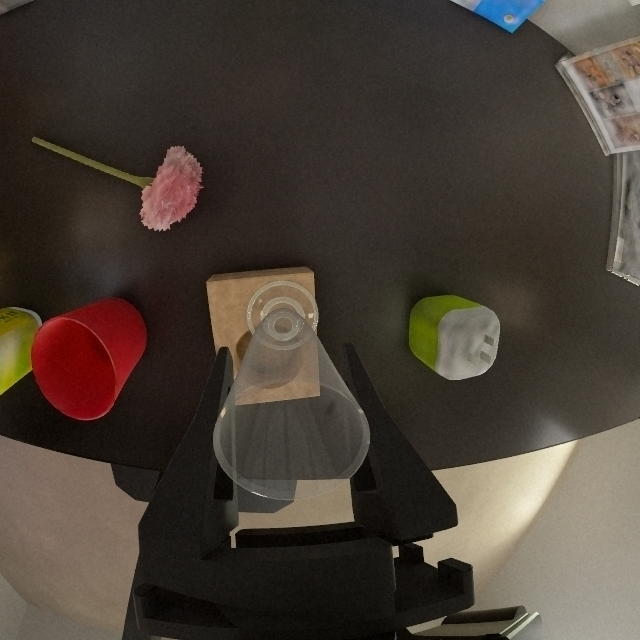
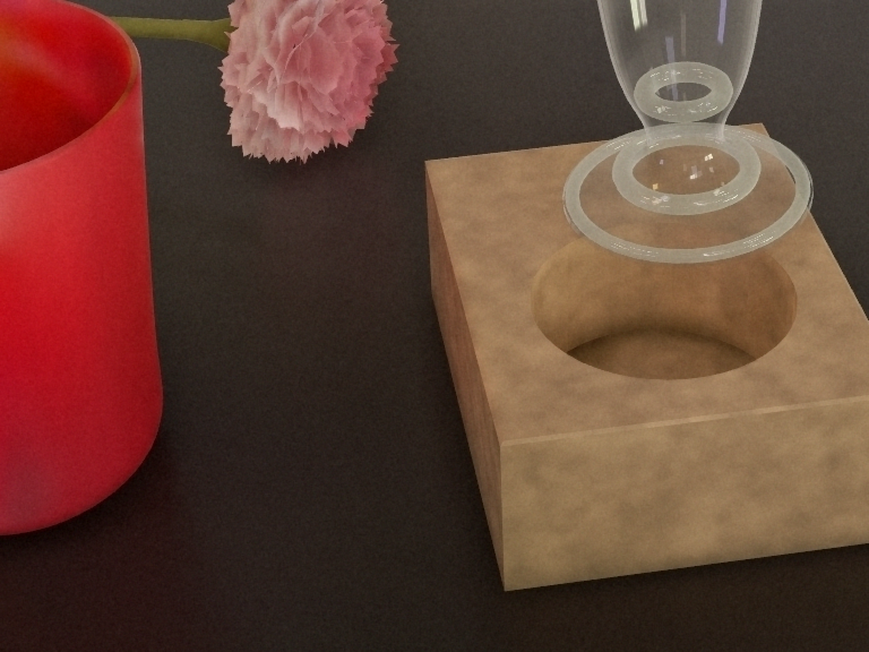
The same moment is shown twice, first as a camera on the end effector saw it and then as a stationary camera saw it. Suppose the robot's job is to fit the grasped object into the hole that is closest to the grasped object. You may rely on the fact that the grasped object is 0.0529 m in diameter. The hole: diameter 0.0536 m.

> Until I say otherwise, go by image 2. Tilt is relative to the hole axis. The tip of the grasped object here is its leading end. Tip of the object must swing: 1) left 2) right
1

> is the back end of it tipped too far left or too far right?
left

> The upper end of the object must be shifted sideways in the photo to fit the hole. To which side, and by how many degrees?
Right, 3.3°

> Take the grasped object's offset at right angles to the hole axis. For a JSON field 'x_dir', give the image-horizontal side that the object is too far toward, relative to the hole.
right

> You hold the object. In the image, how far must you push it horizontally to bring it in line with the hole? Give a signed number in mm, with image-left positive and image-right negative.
+4 mm

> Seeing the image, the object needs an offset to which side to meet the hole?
The left

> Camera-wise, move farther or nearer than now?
Nearer

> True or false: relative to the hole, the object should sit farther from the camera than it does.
False
